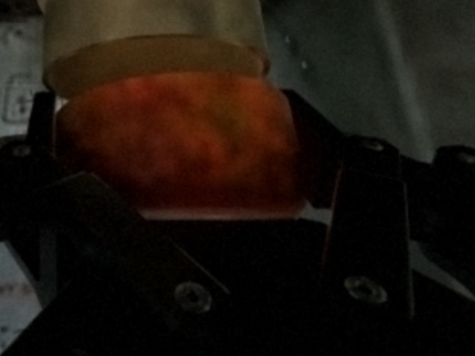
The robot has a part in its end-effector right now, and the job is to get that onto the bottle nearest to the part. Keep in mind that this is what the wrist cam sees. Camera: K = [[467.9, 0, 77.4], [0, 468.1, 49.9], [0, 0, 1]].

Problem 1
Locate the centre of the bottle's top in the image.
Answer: (152,80)

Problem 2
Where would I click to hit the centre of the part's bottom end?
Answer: (166,121)

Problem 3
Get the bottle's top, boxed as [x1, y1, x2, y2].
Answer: [41, 34, 269, 110]

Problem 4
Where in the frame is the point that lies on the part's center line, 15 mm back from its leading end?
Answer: (171,166)

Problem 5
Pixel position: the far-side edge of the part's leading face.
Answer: (168,152)

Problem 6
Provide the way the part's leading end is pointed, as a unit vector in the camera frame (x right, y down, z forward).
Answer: [-0.01, -0.88, 0.48]

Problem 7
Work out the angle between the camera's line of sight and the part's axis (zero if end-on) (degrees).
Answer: 70.4°

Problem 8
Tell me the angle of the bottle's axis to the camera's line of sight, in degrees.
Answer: 70.9°

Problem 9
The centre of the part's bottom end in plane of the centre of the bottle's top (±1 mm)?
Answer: no

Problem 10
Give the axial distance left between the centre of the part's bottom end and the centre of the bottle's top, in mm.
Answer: 9.6 mm

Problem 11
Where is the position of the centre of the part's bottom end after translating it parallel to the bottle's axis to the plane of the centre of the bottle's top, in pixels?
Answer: (164,93)

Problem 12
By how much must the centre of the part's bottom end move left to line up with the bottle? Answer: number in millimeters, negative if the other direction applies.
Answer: 3.6

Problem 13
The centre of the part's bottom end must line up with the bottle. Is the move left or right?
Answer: left

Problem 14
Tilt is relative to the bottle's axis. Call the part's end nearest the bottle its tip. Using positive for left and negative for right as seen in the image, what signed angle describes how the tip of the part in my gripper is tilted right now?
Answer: 1.5°

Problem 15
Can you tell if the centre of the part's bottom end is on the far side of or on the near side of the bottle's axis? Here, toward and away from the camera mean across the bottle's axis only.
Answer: far side

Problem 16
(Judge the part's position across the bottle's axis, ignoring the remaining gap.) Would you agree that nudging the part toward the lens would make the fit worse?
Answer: No

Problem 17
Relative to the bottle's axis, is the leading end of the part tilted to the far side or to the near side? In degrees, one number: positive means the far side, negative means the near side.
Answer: 5.4

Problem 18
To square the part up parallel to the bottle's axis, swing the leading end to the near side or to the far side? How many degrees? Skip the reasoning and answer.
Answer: near side, 5.4°

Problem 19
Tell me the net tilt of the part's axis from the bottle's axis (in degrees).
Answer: 5.6°
